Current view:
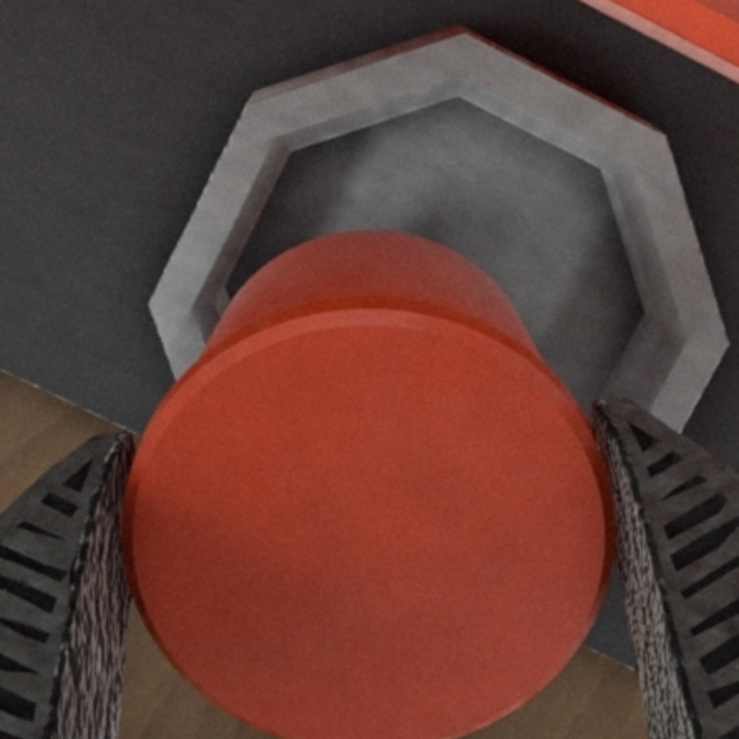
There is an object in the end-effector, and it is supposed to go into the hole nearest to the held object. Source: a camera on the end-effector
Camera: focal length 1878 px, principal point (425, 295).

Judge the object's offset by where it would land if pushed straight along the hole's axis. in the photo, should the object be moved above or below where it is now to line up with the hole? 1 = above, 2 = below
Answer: 1
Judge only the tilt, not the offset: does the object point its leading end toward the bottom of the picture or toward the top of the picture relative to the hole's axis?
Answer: Up
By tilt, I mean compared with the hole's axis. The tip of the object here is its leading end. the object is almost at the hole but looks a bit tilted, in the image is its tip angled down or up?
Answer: its tip is angled up.
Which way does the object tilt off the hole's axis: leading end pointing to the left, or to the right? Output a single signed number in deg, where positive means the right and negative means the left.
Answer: 0.6
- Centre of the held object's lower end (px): (370, 385)
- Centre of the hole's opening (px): (439, 324)
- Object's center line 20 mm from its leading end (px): (370, 472)
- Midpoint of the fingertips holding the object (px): (364, 429)
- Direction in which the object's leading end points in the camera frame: [-0.02, -0.34, 0.94]
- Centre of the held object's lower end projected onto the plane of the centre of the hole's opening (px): (370, 372)
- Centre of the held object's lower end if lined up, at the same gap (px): (441, 336)
